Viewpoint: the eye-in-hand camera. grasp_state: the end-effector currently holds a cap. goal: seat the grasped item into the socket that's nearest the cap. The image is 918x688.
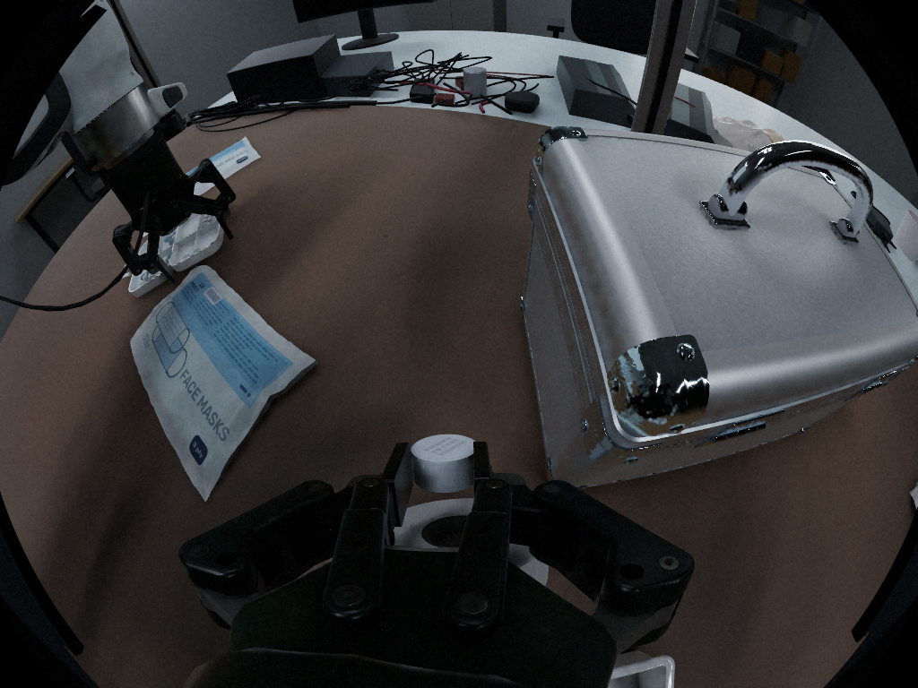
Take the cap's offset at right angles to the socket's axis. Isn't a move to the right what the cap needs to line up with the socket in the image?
Yes
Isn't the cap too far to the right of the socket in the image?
No
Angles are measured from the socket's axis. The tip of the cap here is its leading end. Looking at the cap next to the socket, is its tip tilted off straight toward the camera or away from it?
Its tip is tilted off away from the camera.
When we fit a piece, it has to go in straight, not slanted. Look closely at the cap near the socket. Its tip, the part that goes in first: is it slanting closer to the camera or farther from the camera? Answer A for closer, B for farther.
B
